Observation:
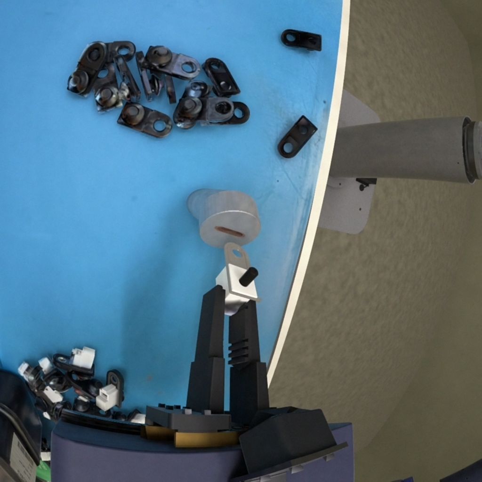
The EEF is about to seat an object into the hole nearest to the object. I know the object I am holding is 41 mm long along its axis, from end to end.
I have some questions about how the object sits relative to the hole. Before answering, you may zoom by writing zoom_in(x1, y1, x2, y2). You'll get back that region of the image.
zoom_in(180, 210, 310, 340)
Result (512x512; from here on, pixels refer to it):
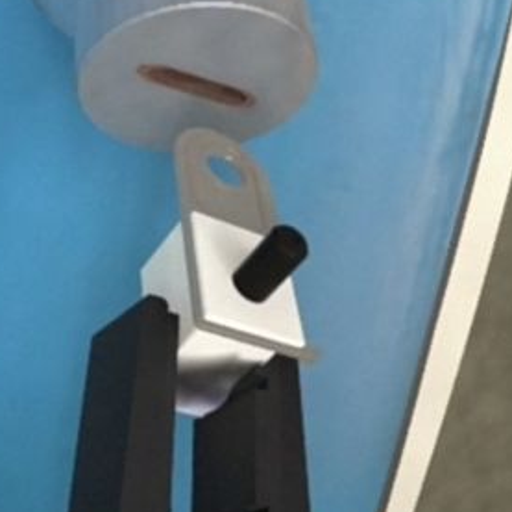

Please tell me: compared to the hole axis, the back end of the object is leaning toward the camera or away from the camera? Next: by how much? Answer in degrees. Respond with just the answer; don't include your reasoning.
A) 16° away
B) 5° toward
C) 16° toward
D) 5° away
C

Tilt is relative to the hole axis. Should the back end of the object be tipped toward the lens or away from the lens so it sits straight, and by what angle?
Away from the lens, 16°

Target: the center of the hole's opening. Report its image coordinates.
x=198, y=86

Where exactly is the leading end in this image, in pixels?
x=217, y=134

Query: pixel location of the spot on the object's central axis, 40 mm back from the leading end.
x=251, y=338

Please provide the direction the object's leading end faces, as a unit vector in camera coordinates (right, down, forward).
[-0.13, -0.64, 0.76]

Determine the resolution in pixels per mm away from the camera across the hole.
3.7

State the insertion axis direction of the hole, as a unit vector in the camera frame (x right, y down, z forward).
[-0.12, -0.82, 0.56]

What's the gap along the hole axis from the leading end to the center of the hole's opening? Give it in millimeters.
10 mm

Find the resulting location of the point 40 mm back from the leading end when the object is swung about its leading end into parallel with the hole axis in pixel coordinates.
x=248, y=377

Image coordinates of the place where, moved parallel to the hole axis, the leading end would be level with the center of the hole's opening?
x=210, y=84
